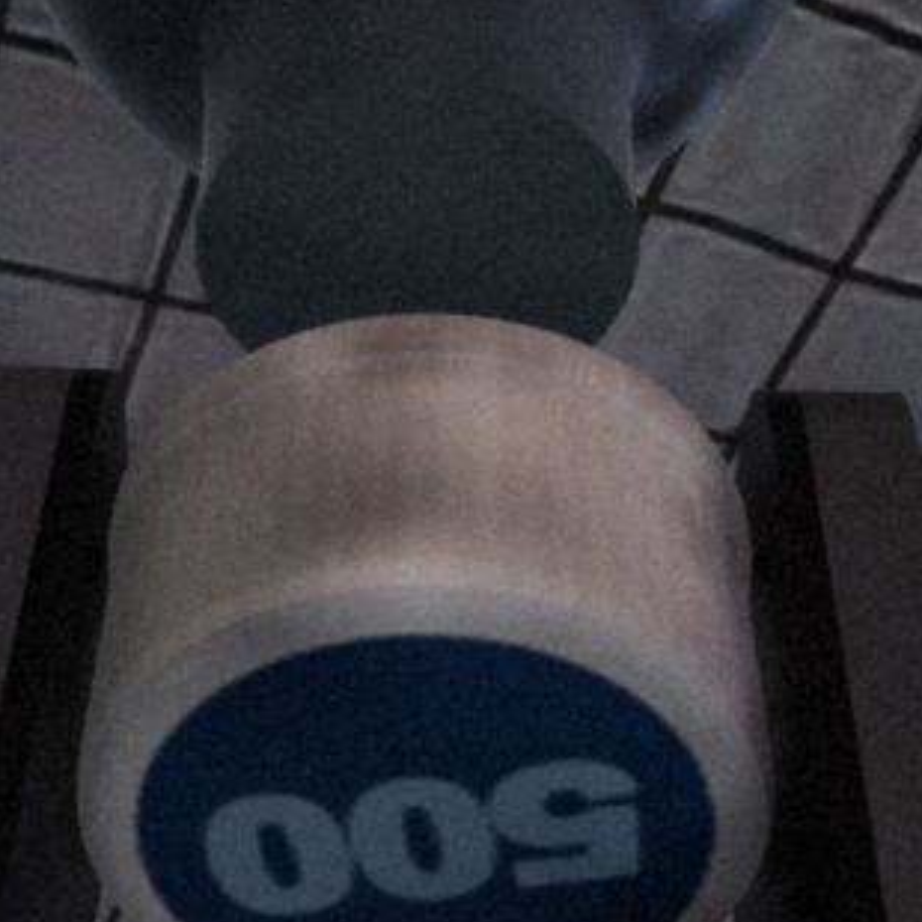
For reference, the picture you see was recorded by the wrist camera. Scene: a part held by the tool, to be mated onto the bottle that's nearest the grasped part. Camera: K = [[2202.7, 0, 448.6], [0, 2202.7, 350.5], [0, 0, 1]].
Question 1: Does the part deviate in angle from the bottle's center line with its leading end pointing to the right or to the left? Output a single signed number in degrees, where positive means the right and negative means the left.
1
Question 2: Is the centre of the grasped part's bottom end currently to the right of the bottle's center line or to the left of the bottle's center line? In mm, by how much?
0.6 mm right
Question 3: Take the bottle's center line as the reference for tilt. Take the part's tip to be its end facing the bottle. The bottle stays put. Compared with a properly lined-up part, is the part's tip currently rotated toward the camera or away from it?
The tip is rotated 6° away from the camera.
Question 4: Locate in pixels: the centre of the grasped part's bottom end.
(429, 565)
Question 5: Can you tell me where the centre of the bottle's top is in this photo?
(417, 255)
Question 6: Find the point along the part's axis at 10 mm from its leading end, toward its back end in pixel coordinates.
(427, 717)
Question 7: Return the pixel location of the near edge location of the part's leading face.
(430, 309)
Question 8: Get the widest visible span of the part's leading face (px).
639
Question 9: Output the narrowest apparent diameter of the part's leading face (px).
465
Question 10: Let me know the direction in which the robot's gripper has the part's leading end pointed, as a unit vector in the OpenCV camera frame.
[0.00, -0.61, 0.79]
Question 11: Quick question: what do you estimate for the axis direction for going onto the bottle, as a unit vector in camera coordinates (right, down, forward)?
[-0.01, -0.69, 0.72]
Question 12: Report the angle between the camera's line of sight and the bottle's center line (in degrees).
41
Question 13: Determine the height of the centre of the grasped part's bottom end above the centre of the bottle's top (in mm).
22.6
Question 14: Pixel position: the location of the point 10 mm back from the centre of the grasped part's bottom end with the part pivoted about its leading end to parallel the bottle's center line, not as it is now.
(429, 732)
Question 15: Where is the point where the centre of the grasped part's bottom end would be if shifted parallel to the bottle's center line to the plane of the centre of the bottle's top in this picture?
(428, 258)
